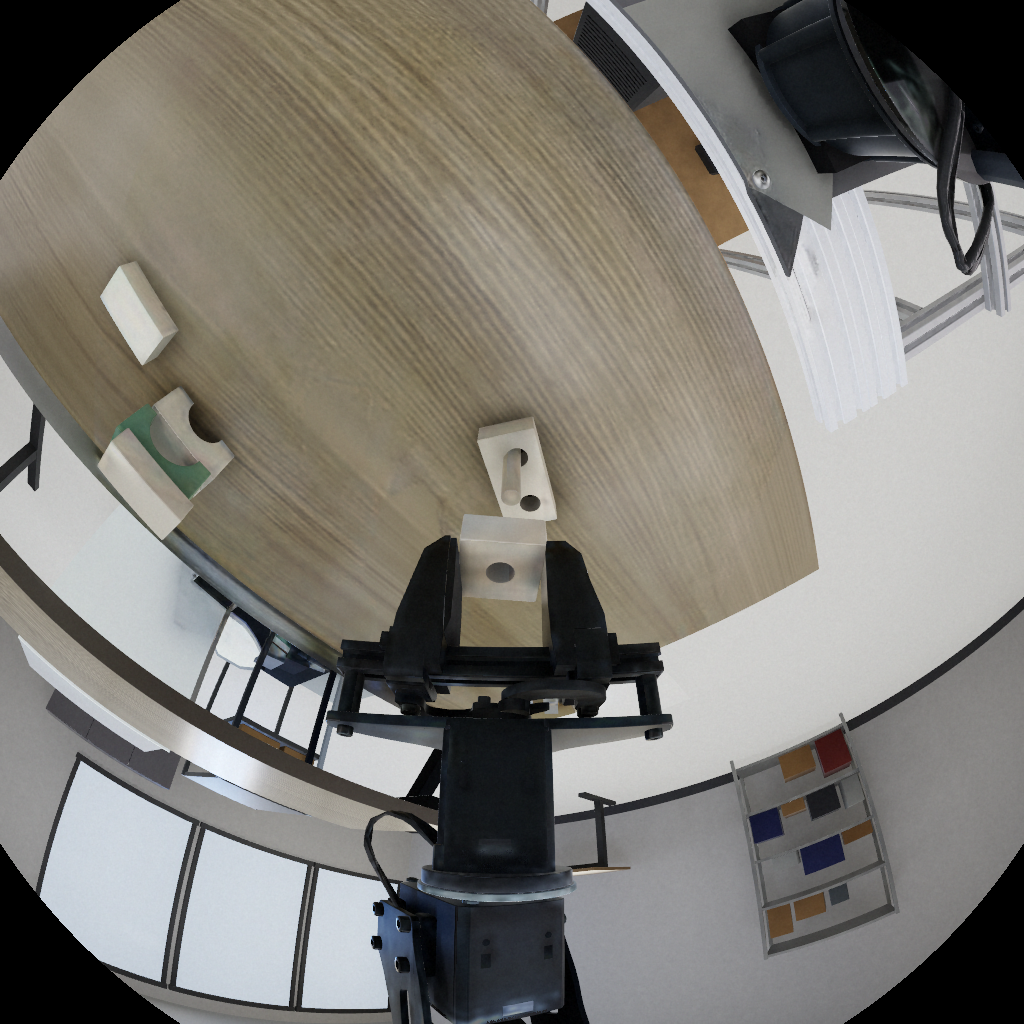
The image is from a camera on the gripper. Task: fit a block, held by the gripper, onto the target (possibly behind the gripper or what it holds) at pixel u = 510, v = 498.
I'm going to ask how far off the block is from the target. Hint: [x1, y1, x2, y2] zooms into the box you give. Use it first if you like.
[430, 460, 560, 590]
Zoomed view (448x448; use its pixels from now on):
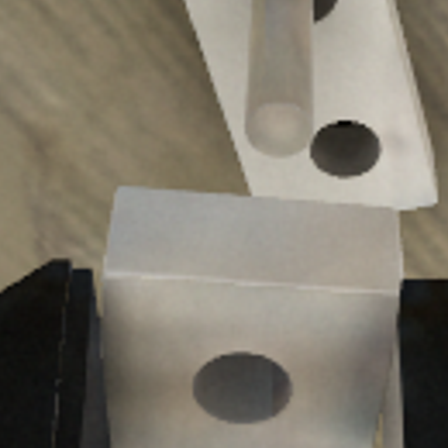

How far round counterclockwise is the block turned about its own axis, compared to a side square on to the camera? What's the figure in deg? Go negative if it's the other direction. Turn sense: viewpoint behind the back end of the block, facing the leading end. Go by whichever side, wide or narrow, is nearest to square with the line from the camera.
-3

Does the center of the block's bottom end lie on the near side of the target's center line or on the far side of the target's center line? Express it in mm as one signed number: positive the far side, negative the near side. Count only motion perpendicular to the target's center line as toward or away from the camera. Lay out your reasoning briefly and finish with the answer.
Leading end at (246, 297), target at (278, 131)
Gap along the axis ≈ 32.3 mm
Pushed straight on, it lands at (254, 129)
Its miss has a component of 1.4 px to the near side
Scale that way ≈ 6.23 px/mm
Offset = 1.4 / 6.23 = 0.2 mm
So: -0.2

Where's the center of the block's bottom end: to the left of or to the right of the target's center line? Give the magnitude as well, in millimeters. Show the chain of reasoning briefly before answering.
Leading end at (246, 297), target at (278, 131)
Gap along the axis ≈ 32.3 mm
Pushed straight on, it lands at (254, 129)
Its miss has a component of 24.3 px left
Scale that way ≈ 7.69 px/mm
Offset = 24.3 / 7.69 = 3.2 mm
So: left, 3.2 mm

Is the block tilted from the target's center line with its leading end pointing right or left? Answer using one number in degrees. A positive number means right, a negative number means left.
-1

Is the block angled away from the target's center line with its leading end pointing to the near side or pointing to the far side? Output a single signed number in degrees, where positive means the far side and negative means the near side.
2
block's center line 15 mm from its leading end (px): (243, 390)
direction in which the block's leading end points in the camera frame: [0.00, -0.59, 0.81]
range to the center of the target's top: 18.8 cm
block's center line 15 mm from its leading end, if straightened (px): (242, 393)
